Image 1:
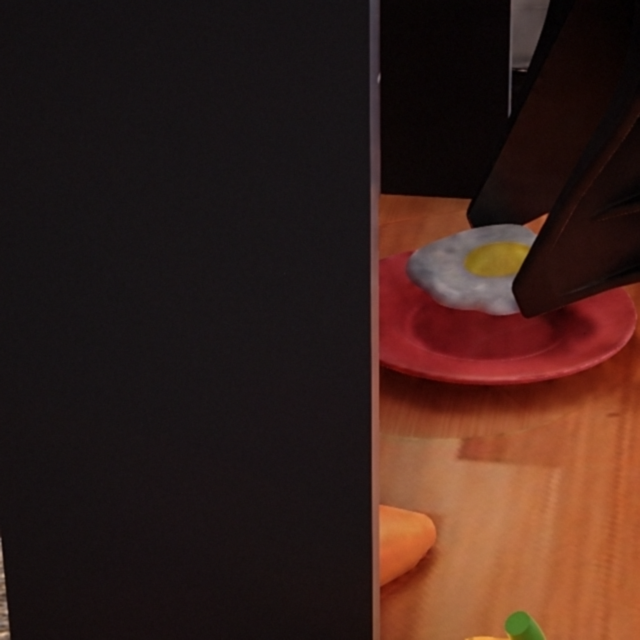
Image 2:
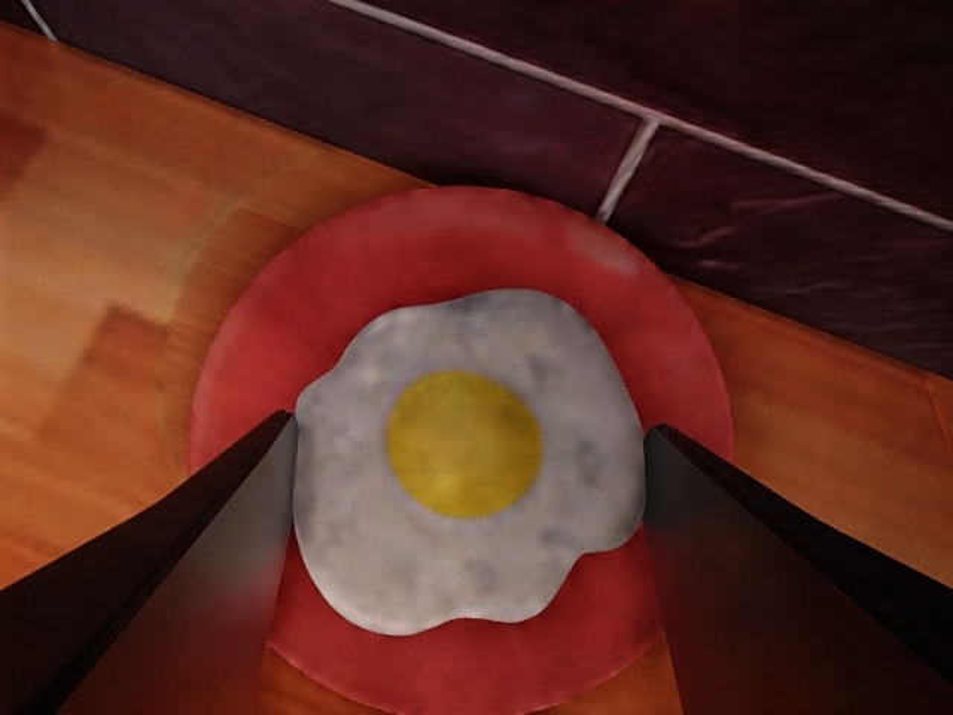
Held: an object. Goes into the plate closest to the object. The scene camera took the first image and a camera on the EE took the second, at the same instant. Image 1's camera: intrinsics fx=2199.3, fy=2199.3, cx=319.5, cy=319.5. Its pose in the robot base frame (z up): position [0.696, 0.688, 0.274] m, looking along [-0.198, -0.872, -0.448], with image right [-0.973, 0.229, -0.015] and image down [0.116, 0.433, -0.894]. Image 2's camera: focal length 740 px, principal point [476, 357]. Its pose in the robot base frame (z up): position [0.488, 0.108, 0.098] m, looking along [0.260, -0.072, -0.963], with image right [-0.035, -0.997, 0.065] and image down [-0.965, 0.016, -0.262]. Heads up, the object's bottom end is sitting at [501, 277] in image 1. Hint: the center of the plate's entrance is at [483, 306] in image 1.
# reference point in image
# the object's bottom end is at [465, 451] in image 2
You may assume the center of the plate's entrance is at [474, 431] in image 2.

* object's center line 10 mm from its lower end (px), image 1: [499, 248]
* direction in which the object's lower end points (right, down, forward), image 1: [0.09, 0.89, 0.45]
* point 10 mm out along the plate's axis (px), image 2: [478, 421]
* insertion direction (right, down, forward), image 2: [-0.07, 0.26, 0.96]
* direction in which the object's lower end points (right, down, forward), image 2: [-0.08, 0.33, 0.94]
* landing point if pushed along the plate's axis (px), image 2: [462, 460]
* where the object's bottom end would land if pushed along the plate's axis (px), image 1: [500, 308]

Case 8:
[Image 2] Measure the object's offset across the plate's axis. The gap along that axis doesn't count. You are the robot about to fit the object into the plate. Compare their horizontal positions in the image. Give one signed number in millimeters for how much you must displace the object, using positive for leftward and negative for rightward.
-2.1 mm

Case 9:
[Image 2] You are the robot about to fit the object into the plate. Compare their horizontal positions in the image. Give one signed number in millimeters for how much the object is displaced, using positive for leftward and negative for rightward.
+2.1 mm

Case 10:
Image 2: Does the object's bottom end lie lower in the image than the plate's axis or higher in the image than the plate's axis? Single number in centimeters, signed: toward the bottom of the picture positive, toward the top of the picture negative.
+0.50

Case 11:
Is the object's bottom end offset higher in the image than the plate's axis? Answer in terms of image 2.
no

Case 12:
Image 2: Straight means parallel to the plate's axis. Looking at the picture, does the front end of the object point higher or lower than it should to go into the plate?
lower
